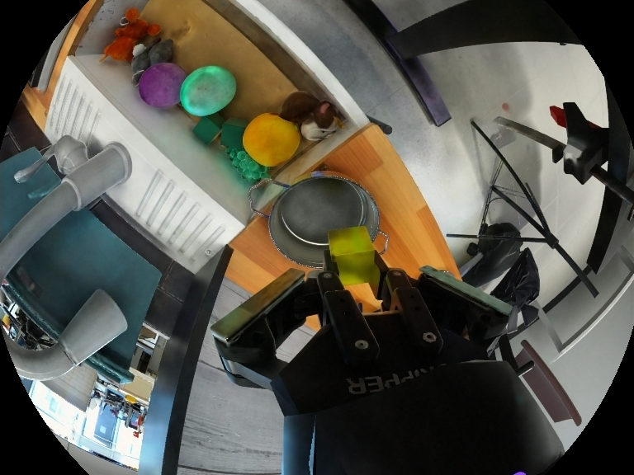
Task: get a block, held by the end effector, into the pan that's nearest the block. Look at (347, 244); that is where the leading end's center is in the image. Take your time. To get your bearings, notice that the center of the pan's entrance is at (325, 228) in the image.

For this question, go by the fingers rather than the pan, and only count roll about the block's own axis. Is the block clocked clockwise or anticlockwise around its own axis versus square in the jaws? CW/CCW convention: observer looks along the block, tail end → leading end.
anticlockwise
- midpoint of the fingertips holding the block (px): (349, 259)
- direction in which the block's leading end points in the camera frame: [-0.05, -0.59, 0.81]
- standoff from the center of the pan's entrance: 29.3 mm
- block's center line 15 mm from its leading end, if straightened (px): (350, 257)
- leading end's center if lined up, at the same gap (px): (327, 250)
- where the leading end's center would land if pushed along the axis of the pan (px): (342, 223)
